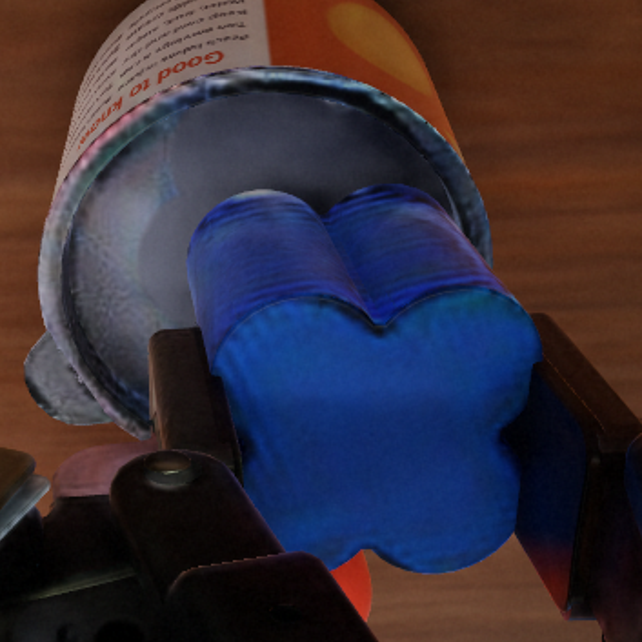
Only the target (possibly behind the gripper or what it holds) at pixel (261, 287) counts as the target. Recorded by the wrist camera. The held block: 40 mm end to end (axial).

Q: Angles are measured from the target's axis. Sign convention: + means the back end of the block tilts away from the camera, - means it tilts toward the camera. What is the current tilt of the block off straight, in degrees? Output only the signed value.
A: -6

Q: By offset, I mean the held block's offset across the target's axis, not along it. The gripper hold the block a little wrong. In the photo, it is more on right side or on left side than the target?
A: Right side

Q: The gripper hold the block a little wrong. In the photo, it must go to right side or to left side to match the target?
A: Left side

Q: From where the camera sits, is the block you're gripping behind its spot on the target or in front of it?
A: Behind

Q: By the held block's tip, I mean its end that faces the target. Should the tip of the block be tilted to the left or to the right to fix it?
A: The tip should be tilted to the right.

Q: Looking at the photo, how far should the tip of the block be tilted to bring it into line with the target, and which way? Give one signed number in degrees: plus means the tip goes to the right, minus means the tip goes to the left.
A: 6°

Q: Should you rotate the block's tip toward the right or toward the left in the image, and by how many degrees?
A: Toward the right, 6°
